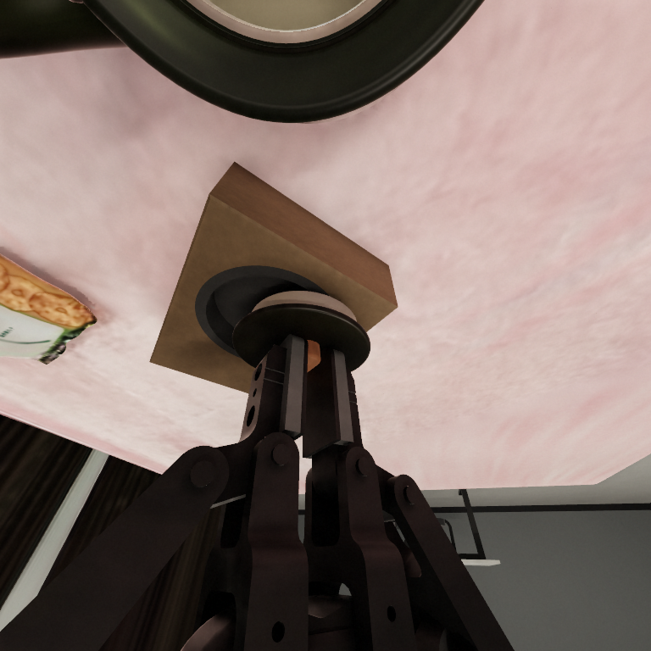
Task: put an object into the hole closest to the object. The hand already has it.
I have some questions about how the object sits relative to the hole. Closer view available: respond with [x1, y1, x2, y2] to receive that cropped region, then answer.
[160, 140, 510, 490]
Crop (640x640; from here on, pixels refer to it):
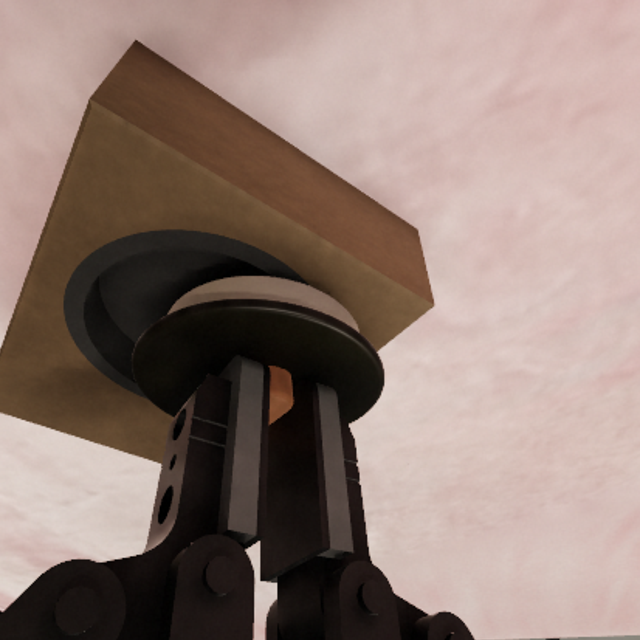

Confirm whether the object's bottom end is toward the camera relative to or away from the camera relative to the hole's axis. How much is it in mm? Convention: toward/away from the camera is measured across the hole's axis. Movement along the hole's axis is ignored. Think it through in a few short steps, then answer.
Leading end at x=263, y=341, hole at x=201, y=339
Gap along the axis ≈ 4.0 mm
Pushed straight in, it lands at x=264, y=329
Its miss has a component of 19.8 px toward the camera
Scale that way ≈ 2.56 px/mm
Offset = 19.8 / 2.56 = 7.7 mm
So: Toward, 7.7 mm

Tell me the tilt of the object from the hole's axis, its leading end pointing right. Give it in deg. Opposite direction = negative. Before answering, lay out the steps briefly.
Leading end at x=263, y=341
10 mm back along its center line: x=260, y=374
If it were straight, that would be at x=260, y=372
The difference has a component of 0.9 px right
At about 4.16 px/mm, that's 0.9 / 4.16 = 0.2 mm
Its back end leans asin(0.2 / 10) = 1° that way, so its leading end points left
So: -1

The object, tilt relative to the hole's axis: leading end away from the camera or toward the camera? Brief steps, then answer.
If it were straight, the object would be seen about 48° from end-on
It's seen about 54° from end-on
Its back end leans 54 - 48 = 6° away from the camera, so its leading end points toward the camera
So: Toward
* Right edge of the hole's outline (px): x=310, y=357
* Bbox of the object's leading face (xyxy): [165, 273, 359, 390]
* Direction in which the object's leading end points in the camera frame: [0.03, -0.80, 0.59]
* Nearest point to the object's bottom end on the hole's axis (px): x=198, y=350
